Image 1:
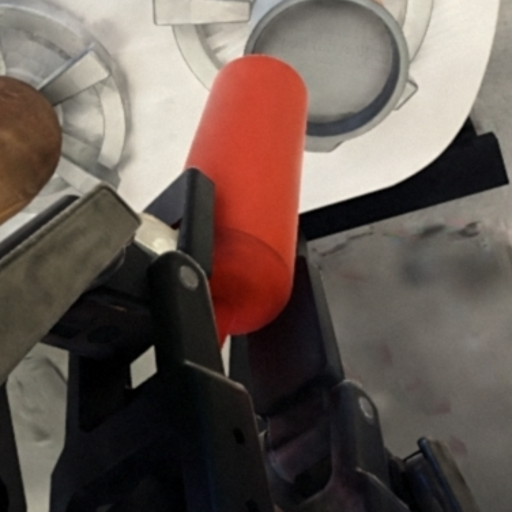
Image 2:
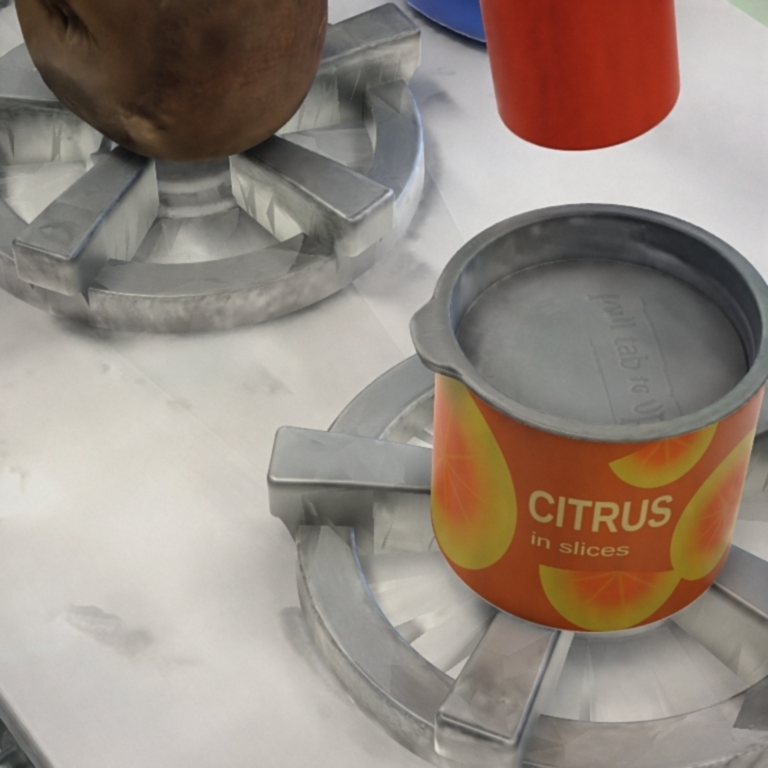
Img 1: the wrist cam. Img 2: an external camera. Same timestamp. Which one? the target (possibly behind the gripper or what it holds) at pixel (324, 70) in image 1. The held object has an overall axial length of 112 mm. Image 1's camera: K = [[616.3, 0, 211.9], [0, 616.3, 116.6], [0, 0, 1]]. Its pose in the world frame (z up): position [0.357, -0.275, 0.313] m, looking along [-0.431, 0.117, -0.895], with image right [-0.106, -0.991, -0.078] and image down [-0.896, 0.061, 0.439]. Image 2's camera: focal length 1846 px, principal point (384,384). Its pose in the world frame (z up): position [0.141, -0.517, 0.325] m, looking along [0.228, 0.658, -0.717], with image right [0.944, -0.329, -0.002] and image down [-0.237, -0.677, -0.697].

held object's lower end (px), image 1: (259,95)
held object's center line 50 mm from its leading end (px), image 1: (239,188)
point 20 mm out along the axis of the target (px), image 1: (328,90)
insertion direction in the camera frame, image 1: [0.08, -0.44, 0.89]
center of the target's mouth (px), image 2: (605,314)
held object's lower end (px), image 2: (588,101)
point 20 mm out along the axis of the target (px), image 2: (614,234)
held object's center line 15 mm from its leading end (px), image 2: (580,32)
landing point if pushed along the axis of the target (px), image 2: (576,226)
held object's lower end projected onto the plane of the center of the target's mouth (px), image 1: (260,63)
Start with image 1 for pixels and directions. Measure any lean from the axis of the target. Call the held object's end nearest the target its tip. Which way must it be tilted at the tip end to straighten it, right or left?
left
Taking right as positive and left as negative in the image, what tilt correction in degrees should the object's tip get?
-6.9°
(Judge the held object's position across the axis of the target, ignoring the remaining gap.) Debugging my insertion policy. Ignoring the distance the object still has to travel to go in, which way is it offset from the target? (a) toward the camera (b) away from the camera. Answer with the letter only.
a
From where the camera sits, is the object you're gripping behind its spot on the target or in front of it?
In front
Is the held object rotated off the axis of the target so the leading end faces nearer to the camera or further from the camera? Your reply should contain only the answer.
nearer
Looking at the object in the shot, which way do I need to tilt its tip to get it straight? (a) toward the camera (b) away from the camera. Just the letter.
b
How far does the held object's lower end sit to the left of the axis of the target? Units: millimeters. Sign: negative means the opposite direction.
25
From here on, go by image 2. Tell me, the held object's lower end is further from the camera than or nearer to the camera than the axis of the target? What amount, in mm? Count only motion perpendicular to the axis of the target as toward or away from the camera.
further, 24 mm
